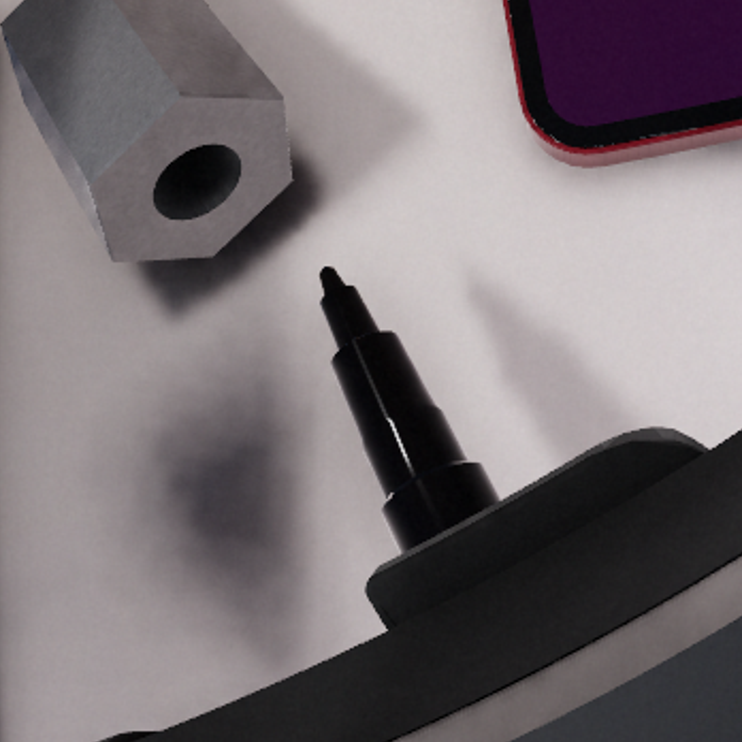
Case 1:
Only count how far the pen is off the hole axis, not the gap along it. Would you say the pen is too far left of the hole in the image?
No
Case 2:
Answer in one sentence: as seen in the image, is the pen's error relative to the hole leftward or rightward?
Its error is rightward.
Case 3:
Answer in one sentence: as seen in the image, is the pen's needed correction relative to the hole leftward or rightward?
Its needed correction is leftward.
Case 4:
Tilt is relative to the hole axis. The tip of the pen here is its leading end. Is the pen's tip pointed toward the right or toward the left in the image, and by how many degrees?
Toward the right, 11°
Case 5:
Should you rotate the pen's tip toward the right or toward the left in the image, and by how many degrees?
Toward the left, 11°
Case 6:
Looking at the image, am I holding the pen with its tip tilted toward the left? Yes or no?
No
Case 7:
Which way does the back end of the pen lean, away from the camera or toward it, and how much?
Away from the camera, 2 degrees.
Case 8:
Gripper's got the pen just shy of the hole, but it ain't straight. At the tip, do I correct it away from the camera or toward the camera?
Away
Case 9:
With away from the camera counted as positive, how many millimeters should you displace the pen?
-5.6 mm
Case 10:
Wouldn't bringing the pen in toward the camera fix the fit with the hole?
Yes
